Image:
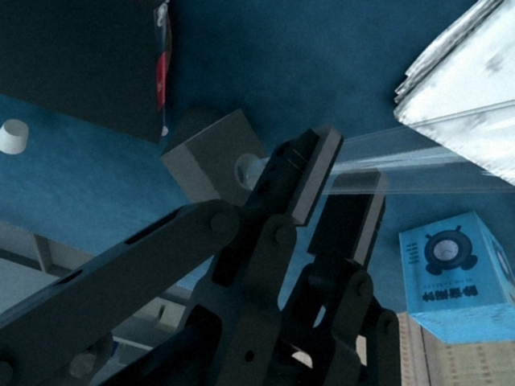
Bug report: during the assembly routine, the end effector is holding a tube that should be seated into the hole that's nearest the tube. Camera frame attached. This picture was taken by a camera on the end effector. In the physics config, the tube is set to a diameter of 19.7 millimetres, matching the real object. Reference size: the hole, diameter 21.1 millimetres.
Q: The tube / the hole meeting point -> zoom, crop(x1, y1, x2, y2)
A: crop(200, 120, 310, 230)
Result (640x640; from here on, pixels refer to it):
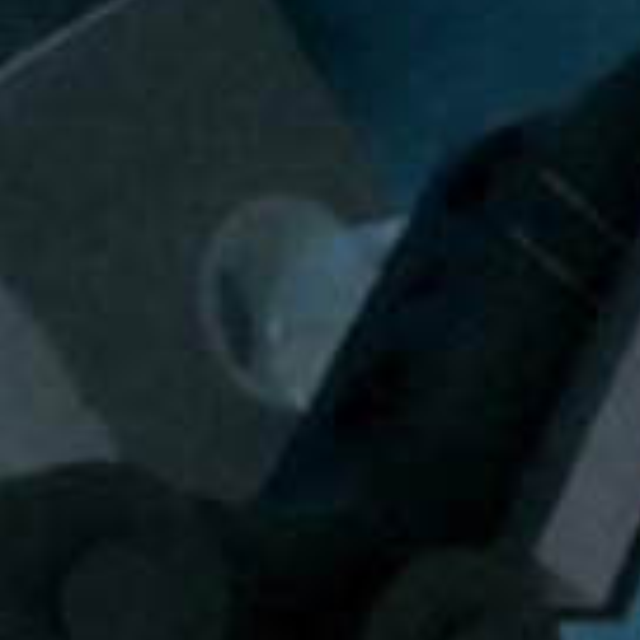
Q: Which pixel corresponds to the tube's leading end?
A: [357, 333]
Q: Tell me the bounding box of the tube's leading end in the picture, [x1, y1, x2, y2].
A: [264, 231, 445, 435]
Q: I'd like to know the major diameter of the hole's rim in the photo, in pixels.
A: 197
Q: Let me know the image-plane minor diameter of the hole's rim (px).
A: 159
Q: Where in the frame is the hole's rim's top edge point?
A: [271, 206]
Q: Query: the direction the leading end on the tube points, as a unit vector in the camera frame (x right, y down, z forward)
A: [-0.46, 0.01, 0.89]
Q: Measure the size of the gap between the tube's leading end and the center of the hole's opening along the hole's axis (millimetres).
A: 18.3
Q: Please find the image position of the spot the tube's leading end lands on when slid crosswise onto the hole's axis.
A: [401, 275]
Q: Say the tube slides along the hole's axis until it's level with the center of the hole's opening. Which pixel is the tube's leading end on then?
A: [251, 356]
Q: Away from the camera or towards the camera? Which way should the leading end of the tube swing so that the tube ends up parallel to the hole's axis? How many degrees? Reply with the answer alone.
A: 10° towards
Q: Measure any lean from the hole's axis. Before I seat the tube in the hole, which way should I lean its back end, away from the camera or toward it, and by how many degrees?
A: Away from the camera, by 10 degrees.
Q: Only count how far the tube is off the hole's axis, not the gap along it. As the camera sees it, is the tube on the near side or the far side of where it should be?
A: the near side
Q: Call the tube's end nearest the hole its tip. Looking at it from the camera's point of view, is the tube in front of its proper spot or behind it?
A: front
